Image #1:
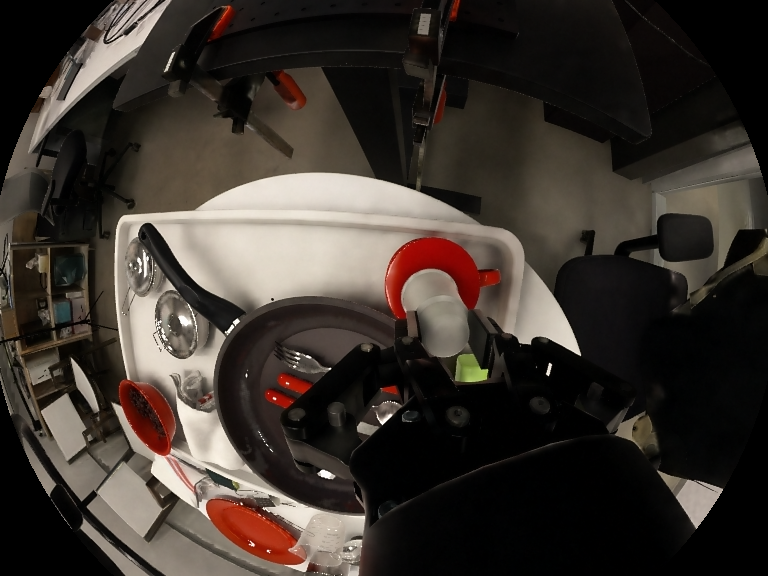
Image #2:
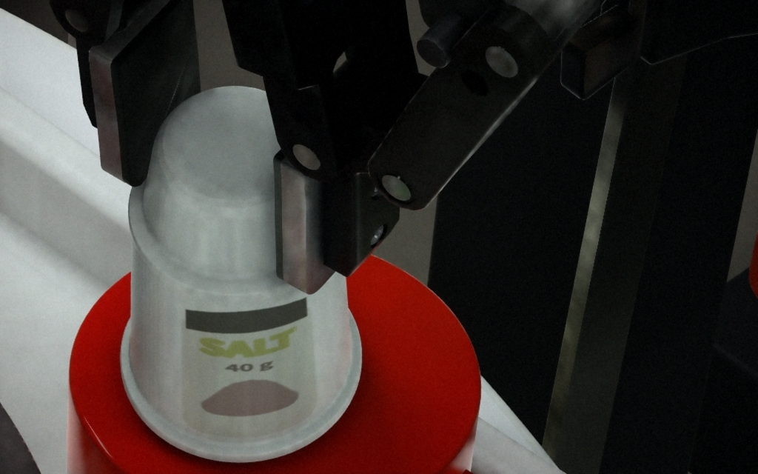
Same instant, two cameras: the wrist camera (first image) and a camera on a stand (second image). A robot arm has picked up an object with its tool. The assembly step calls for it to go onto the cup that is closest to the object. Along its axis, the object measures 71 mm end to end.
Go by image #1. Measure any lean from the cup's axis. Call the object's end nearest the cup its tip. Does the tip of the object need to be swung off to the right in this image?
Yes.
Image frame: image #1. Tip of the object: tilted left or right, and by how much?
Left by 5.0°
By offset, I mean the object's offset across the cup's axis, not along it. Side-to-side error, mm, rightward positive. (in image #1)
-3 mm
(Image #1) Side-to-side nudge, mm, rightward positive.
3 mm
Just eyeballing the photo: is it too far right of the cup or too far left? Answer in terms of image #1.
It's too far left.
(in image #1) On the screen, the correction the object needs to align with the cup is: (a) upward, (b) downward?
(a) upward
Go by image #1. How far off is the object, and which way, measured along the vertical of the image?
8 mm toward the bottom
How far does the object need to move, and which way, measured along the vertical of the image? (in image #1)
8 mm toward the top
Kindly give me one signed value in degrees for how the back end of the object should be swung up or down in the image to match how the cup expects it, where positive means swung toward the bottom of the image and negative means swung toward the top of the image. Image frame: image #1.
-12.3°
